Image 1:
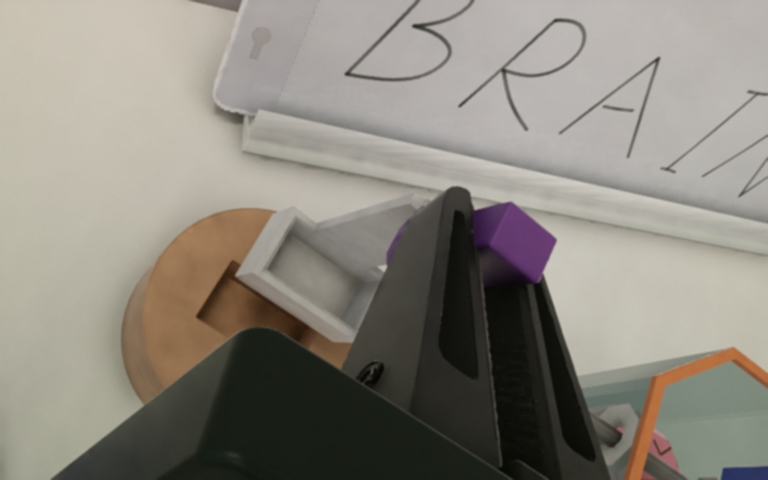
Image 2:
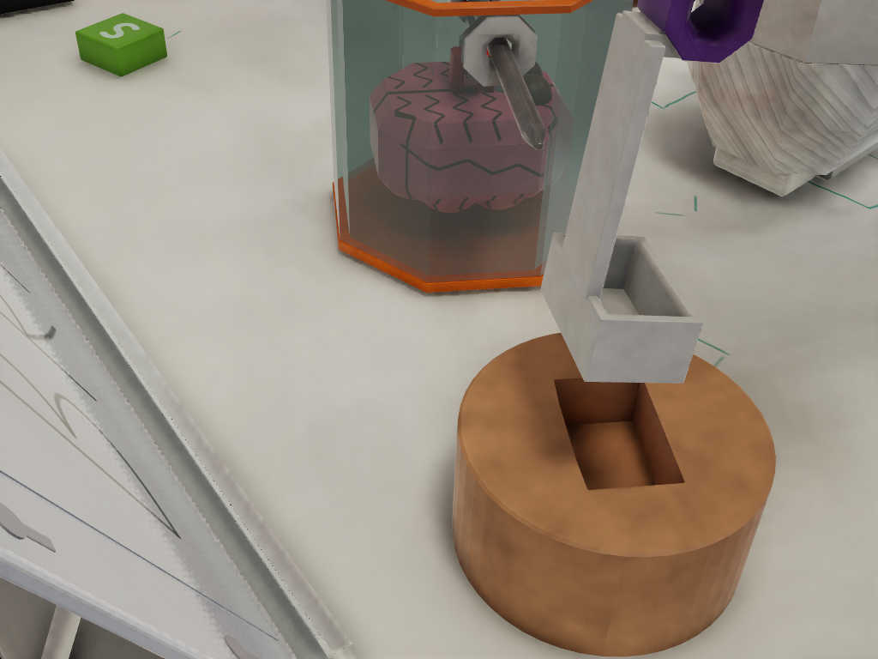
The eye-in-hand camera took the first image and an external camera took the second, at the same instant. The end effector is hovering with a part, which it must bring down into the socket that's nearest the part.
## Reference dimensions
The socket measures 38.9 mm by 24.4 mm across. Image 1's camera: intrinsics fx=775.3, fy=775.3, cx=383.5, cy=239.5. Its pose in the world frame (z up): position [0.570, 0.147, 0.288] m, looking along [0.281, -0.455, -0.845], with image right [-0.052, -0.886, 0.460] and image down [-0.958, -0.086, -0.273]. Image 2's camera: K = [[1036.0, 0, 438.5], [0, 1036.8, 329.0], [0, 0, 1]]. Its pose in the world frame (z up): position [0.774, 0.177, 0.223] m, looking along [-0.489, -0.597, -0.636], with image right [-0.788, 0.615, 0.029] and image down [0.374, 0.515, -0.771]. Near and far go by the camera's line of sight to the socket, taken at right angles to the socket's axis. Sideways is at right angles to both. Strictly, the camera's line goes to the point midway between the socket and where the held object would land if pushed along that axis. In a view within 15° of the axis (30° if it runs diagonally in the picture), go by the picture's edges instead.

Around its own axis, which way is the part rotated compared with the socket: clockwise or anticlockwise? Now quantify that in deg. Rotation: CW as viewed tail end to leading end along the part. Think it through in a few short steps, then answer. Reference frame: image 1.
Across its leading end, its midline runs from (285, 310) to (321, 247)
Matched to the socket, that would run from (284, 309) to (322, 248)
So it's rolled about 2° anticlockwise
Final answer: anticlockwise, 2°
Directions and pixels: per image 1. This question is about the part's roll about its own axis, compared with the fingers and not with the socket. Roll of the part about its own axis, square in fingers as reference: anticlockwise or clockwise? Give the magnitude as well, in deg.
clockwise, 1°
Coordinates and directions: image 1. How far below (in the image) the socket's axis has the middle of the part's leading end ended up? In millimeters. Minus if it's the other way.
-4.2
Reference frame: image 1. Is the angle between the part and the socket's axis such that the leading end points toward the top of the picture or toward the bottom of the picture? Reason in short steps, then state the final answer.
Leading end at (303, 278)
50 mm back along its center line: (382, 265)
If it were straight, that would be at (377, 233)
The difference has a component of 30.5 px toward the bottom of the picture
At about 3.96 px/mm, that's 30.5 / 3.96 = 7.7 mm
Its tail end leans asin(7.7 / 50) = 9° that way, so its leading end points toward the top of the picture
Final answer: up
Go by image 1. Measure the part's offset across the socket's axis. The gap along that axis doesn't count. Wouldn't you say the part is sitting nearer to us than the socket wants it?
No
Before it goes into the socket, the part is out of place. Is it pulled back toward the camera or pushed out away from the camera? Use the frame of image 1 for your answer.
Pushed out
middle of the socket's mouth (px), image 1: (262, 318)
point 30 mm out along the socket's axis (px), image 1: (294, 300)
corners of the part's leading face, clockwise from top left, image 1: (272, 213), (367, 280), (334, 342), (234, 276)
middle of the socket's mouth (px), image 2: (615, 428)
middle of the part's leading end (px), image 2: (607, 334)
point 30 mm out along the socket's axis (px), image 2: (632, 337)
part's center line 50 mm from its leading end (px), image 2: (663, 130)
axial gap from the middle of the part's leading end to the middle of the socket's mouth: 32.4 mm
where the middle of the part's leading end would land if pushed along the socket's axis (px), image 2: (590, 434)
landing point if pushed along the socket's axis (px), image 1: (268, 300)
